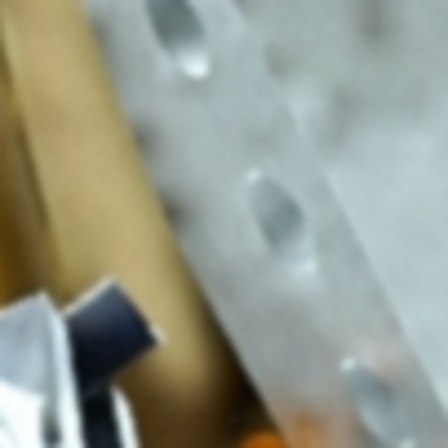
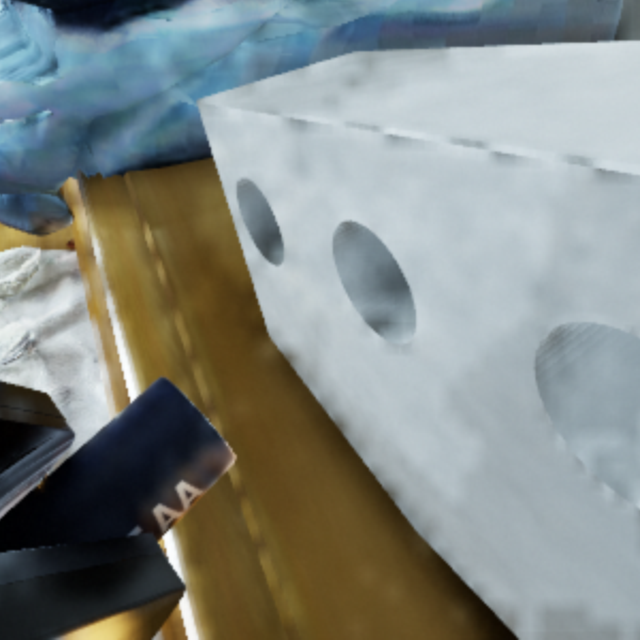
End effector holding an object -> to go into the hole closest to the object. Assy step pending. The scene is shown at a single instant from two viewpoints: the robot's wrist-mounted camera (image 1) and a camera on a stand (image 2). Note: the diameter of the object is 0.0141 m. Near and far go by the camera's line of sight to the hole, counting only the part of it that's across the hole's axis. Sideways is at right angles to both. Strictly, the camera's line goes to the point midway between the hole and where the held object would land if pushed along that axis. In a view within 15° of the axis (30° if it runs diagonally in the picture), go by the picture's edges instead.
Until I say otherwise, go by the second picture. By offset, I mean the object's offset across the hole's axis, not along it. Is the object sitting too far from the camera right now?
Yes
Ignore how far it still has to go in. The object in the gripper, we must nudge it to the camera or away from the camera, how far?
To the camera, 1.8 mm.
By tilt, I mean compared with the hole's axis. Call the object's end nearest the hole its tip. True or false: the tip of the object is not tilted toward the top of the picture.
False
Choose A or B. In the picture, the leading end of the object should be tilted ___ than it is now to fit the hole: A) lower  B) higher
A
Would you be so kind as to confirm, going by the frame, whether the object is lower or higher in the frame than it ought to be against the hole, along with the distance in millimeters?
Lower, 4.3 mm
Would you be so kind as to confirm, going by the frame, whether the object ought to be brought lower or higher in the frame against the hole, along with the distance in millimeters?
Higher, 4.3 mm
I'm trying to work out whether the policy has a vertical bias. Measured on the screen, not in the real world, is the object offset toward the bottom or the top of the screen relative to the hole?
Bottom
